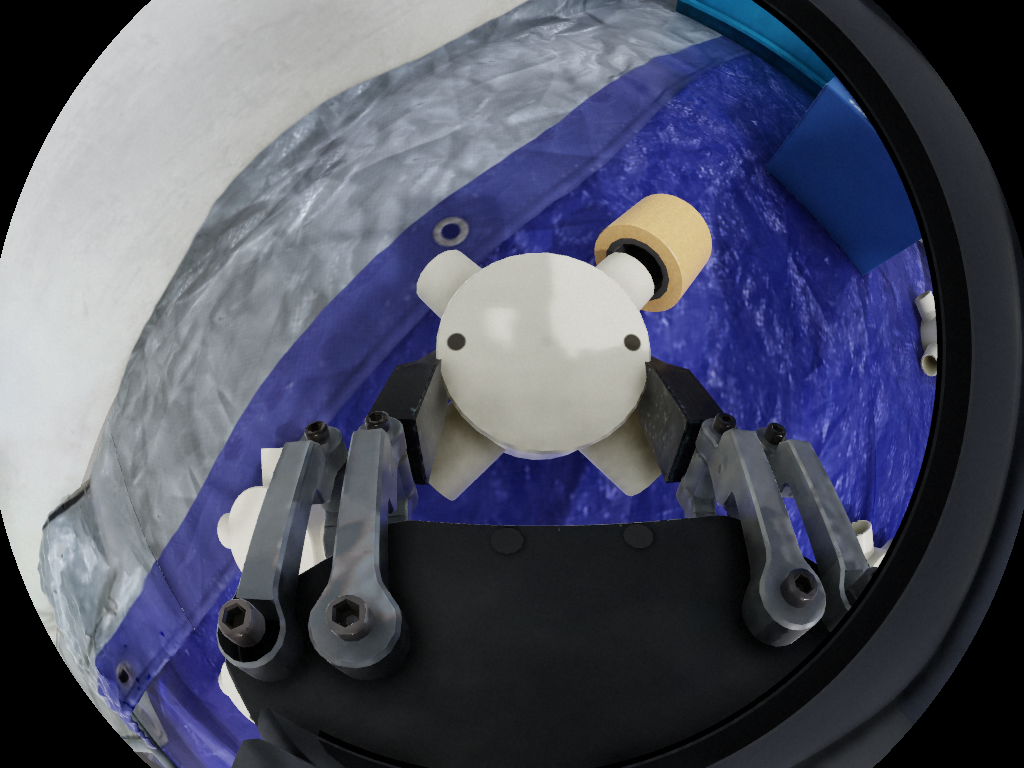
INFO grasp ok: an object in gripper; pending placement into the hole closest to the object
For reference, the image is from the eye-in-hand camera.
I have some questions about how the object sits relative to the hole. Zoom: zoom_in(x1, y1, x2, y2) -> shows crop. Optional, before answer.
zoom_in(440, 160, 720, 440)
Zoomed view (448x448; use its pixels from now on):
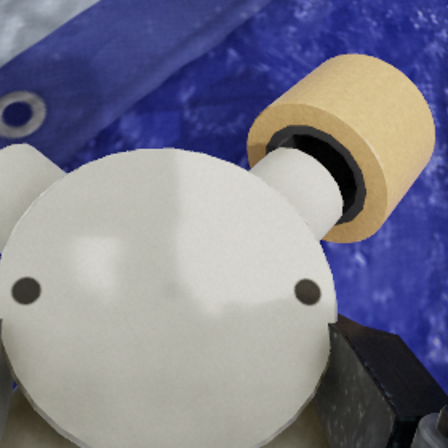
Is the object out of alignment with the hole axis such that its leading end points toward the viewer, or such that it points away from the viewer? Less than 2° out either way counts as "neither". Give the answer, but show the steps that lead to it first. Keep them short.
Leading end at [304, 186]
50 mm back along its center line: [174, 314]
If it were straight, that would be at [184, 309]
The difference has a component of 12.4 px away from the viewer
At about 2.03 px/mm, that's 12.4 / 2.03 = 6.1 mm
Its back end leans asin(6.1 / 50) = 7° that way, so its leading end points toward the viewer
Final answer: Toward
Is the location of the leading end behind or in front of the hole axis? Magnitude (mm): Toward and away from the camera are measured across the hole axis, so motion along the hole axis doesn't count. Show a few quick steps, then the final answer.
Leading end at [304, 186], hole at [314, 176]
Gap along the axis ≈ 7.0 mm
Pushed straight in, it lands at [316, 173]
Its miss has a component of 4.2 px toward the viewer
Scale that way ≈ 2.6 px/mm
Offset = 4.2 / 2.6 = 1.6 mm
Final answer: In front, 1.6 mm
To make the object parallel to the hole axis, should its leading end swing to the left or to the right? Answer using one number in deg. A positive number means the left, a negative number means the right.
1
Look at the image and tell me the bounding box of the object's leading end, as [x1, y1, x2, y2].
[266, 146, 343, 225]
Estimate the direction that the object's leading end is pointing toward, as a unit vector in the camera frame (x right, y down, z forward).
[0.70, -0.68, 0.20]
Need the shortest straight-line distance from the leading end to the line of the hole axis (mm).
1.6 mm
